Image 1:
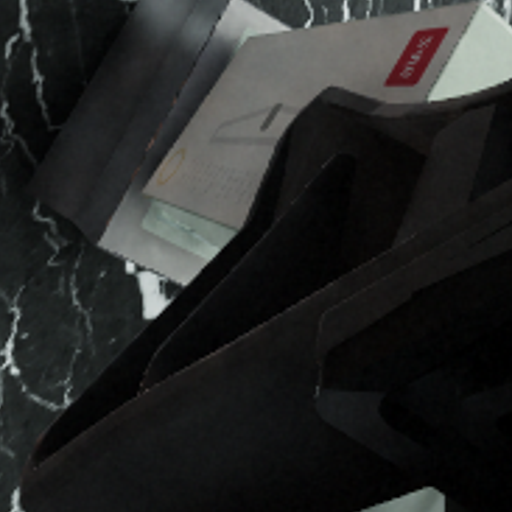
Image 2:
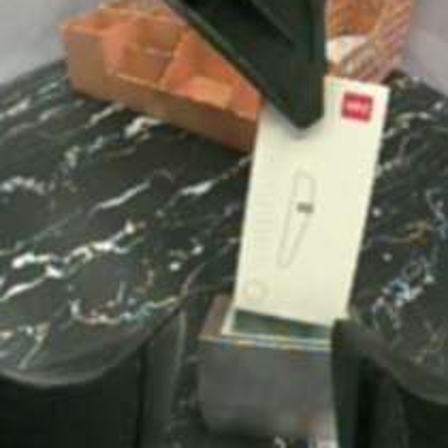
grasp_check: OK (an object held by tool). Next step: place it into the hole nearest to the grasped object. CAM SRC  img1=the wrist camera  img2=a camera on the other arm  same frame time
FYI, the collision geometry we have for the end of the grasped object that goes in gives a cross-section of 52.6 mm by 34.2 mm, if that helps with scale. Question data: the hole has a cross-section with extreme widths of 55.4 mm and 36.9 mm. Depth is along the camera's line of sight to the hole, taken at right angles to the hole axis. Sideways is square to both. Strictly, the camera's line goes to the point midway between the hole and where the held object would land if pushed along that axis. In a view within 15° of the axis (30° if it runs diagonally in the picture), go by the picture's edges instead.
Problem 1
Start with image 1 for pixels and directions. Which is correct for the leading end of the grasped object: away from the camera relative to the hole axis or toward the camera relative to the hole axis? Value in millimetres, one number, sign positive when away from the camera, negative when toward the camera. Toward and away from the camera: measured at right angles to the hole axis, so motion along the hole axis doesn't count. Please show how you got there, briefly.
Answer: Image 1: leading end at [242, 146], hole at [256, 155]
Image 2: leading end at [290, 305], hole at [289, 321]
Let g be the gap along the axis, d the offset away from image 1's camera, and s the offset downward in image 1
s ≈ -1.4 mm
In image 1 it looks -4.6 mm out along the axis: 0.36 g + 0.93 d + 0.01 s = -4.6
In image 2 it looks 8.2 mm out along the axis: 0.92 g - 0.39 d - 0.09 s = 8.2
Solving: g = 5.7 mm, d = -7.2 mm
Answer: -7.2
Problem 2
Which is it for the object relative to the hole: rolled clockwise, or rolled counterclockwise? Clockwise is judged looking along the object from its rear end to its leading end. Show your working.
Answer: Across its leading end, its midline runs from [188, 228] to [291, 70]
Matched to the hole, that would run from [199, 234] to [282, 63]
So it's rolled about 8° clockwise
Answer: clockwise
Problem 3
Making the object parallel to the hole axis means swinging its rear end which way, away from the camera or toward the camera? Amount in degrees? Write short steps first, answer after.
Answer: If it were straight, the object would be seen about 20° from end-on
It's seen about 22° from end-on
Its rear end leans 22 - 20 = 2° away from the camera, so its leading end points toward the camera
Answer: 2° toward
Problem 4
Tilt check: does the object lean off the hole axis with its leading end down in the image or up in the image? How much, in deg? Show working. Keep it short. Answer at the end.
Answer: Leading end at [242, 146]
10 mm back along its center line: [255, 148]
If it were straight, that would be at [254, 149]
The difference has a component of 1.9 px up in the image
At about 3.77 px/mm, that's 1.9 / 3.77 = 0.5 mm
Its rear end leans asin(0.5 / 10) = 3° that way, so its leading end points down in the image
Answer: 3° down
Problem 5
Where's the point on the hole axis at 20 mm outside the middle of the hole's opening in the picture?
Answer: [281, 164]
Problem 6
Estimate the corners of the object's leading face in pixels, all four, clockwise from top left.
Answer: [247, 35], [333, 103], [236, 261], [139, 194]
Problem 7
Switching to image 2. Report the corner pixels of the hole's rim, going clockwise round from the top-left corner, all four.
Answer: [237, 303], [339, 312], [350, 342], [229, 332]
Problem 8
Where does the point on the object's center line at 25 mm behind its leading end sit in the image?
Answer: [299, 259]
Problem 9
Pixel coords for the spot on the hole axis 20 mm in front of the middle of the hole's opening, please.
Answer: [293, 283]
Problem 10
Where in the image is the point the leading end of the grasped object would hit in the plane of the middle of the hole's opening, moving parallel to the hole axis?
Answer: [289, 316]
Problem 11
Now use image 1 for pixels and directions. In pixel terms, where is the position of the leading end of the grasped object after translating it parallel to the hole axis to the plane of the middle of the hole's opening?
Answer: [235, 144]
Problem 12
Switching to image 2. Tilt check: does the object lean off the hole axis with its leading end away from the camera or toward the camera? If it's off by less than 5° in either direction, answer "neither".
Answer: neither
